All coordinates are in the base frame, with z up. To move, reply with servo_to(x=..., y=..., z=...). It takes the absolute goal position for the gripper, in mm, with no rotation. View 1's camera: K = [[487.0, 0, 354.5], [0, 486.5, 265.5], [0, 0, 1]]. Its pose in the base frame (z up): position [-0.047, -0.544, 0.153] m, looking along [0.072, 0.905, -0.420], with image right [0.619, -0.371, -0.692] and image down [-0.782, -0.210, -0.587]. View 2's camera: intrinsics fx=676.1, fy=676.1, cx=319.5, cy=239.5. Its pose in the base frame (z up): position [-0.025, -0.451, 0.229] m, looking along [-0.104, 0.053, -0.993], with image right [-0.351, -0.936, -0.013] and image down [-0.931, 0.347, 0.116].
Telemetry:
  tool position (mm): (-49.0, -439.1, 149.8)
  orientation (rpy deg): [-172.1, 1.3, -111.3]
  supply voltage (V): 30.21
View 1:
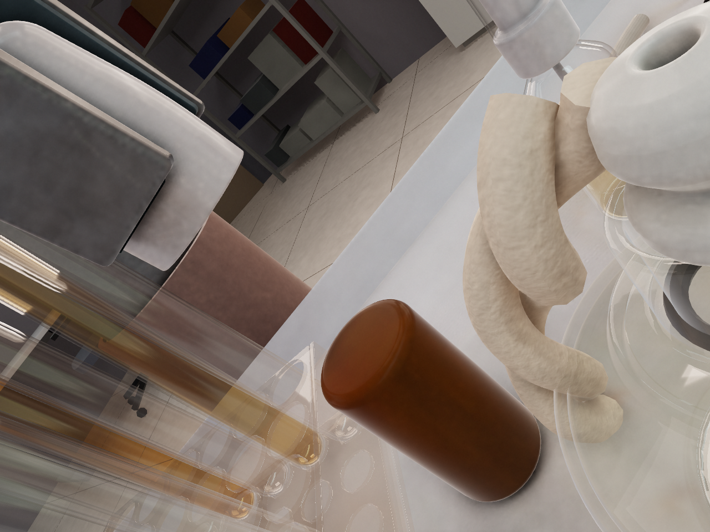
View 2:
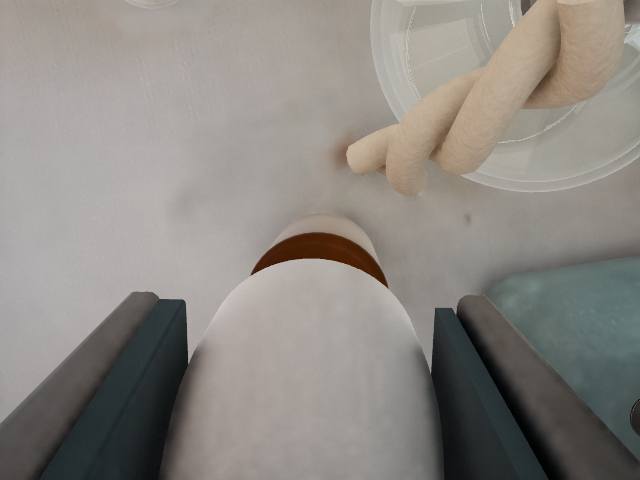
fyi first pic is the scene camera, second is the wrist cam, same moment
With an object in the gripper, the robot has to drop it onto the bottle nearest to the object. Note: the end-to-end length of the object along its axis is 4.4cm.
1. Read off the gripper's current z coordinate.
149.8 mm
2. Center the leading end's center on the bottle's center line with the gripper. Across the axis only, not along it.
servo_to(x=-52.3, y=-437.9, z=149.8)
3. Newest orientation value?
[-172.1, 1.3, -111.3]
